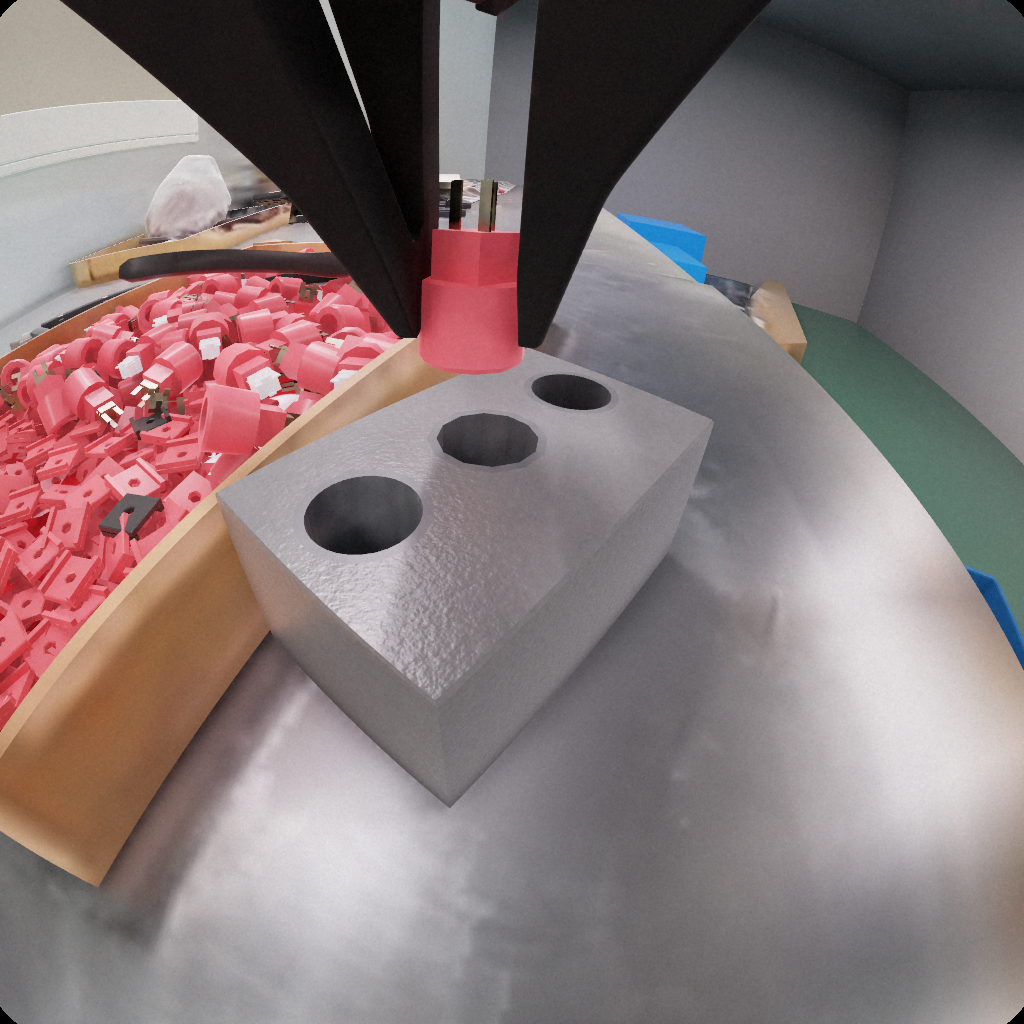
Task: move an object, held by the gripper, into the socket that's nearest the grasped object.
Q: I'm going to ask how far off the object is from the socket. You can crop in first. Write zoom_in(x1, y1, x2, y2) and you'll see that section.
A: zoom_in(300, 160, 710, 570)
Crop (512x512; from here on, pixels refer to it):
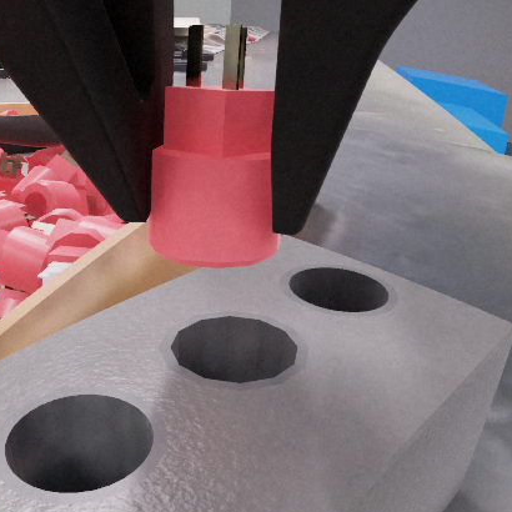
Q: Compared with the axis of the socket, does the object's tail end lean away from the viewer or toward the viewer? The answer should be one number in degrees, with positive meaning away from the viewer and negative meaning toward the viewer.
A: +4.7
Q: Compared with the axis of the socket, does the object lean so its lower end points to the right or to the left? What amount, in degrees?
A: 0.1° left
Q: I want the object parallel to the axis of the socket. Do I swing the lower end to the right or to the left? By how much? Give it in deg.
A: 0.1° right
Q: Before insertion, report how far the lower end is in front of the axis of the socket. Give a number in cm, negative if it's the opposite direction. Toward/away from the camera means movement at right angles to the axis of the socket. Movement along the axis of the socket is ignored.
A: -0.20
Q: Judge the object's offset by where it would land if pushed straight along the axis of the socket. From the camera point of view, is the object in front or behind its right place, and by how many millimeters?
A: Behind, 2.0 mm
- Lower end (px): (213, 248)
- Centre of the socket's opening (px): (234, 346)
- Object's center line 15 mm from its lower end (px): (219, 137)
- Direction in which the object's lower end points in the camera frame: [-0.07, 0.82, 0.57]
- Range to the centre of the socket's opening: 8.8 cm
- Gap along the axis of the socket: 1.41 cm
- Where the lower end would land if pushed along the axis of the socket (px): (210, 338)
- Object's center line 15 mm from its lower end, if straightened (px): (218, 139)
